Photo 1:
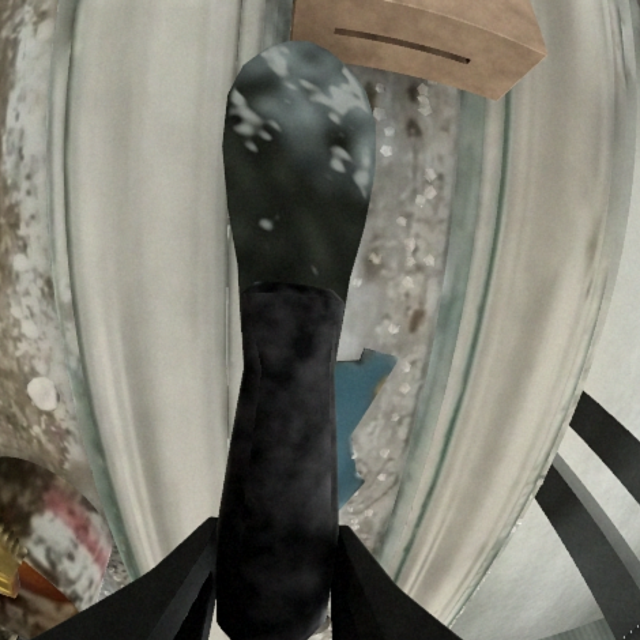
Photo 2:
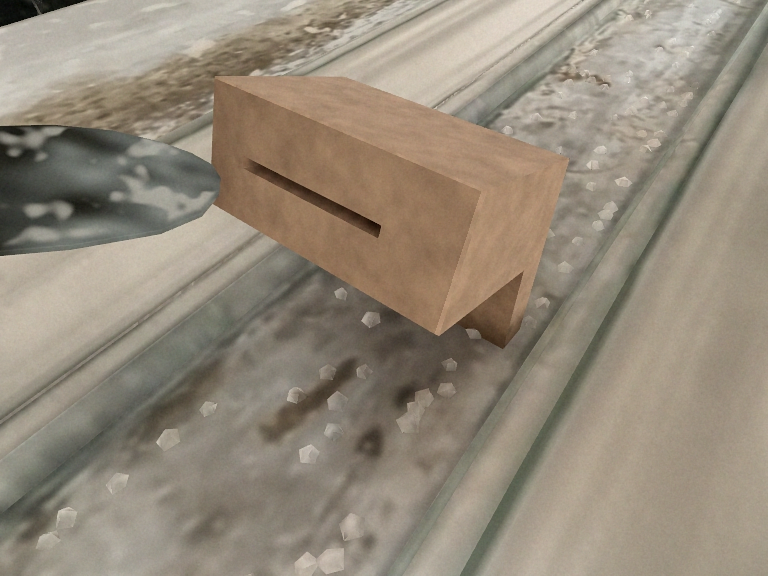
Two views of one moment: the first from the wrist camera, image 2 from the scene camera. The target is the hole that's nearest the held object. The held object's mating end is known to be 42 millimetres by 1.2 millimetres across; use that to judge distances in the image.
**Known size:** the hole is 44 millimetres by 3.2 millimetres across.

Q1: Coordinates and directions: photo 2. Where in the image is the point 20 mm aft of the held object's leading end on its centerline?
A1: [138, 172]

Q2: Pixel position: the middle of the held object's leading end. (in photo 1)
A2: [308, 42]

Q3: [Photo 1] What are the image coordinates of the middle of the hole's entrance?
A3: [405, 43]

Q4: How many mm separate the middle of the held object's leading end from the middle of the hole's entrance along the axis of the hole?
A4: 3 mm

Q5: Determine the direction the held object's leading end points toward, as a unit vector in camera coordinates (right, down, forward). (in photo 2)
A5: [0.57, -0.26, 0.78]

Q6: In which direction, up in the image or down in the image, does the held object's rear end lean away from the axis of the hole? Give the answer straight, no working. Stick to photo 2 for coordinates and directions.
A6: Up

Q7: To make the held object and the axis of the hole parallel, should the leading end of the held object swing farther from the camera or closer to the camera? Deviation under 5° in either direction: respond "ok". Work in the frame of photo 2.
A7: ok

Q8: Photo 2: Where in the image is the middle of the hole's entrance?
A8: [306, 194]

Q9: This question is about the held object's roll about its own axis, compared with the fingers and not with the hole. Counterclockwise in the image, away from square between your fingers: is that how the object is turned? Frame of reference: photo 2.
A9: No

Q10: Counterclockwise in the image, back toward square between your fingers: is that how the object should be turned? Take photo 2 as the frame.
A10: Yes

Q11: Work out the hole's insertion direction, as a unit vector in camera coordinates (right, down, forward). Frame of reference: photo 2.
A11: [0.58, -0.31, 0.75]

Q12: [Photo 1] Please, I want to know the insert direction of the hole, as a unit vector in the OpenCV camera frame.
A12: [0.06, -0.99, -0.15]

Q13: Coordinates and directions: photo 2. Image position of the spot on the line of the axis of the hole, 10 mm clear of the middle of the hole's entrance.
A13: [274, 202]

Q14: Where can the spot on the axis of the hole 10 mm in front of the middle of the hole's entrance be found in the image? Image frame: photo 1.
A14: [407, 65]

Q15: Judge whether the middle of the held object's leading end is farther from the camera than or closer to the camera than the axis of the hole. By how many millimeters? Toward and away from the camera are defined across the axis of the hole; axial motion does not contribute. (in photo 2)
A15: 28 mm farther

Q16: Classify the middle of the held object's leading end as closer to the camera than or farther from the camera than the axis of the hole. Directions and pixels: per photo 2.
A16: Farther

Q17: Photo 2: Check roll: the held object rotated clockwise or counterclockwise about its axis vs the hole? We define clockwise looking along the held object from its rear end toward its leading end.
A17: Clockwise

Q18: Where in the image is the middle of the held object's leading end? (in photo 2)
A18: [212, 166]

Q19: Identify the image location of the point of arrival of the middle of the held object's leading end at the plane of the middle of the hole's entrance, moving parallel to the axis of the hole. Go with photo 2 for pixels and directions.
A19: [223, 164]

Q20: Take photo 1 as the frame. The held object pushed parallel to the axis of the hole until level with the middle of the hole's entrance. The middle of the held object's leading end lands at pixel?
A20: [308, 34]
